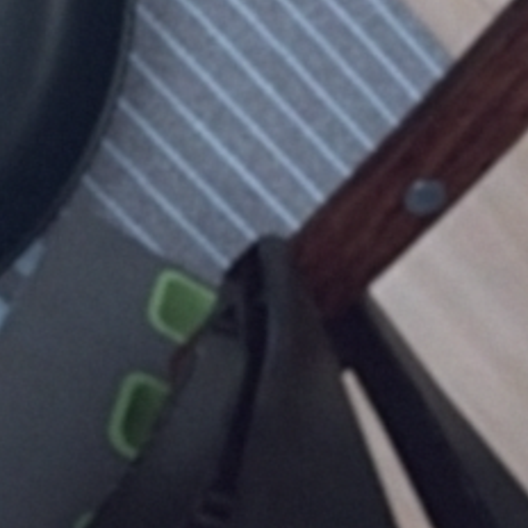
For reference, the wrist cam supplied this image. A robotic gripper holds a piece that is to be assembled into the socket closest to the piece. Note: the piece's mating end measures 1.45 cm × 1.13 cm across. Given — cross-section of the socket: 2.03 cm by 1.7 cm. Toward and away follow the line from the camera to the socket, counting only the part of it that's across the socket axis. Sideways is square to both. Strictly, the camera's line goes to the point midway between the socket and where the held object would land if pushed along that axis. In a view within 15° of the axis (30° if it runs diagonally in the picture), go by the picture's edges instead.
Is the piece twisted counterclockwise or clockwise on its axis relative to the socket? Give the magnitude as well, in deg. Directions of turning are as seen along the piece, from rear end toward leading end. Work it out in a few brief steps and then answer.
Across its leading end, its midline runs from (165, 376) to (227, 396)
Matched to the socket, that would run from (166, 370) to (227, 402)
So it's rolled about 13° counterclockwise
Final answer: 13° counterclockwise
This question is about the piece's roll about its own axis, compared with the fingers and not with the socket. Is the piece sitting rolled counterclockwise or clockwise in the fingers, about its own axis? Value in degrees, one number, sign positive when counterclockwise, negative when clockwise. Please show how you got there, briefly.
Across its leading end, its midline runs from (165, 376) to (227, 396)
Square in the fingers, that would run from (165, 374) to (227, 398)
So it's rolled about 5° counterclockwise
Final answer: 5
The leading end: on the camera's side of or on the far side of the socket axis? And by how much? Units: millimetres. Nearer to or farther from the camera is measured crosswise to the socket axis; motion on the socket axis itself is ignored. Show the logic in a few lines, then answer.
Leading end at (197, 386), socket at (172, 431)
Gap along the axis ≈ 6.5 mm
Pushed straight in, it lands at (180, 403)
Its miss has a component of 25.5 px away from the camera
Scale that way ≈ 3.62 px/mm
Offset = 25.5 / 3.62 = 7.0 mm
Final answer: 7.0 mm to the far side
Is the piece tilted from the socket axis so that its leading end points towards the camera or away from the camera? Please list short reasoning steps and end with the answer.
If it were straight, the piece would be seen about 47° from end-on
It's seen about 43° from end-on
Its rear end leans 47 - 43 = 4° towards the camera, so its leading end points away from the camera
Final answer: away
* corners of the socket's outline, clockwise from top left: (136, 376), (222, 421), (210, 487), (115, 441)
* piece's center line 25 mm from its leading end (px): (270, 319)
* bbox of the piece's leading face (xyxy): [164, 358, 228, 415]
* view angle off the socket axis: 43°
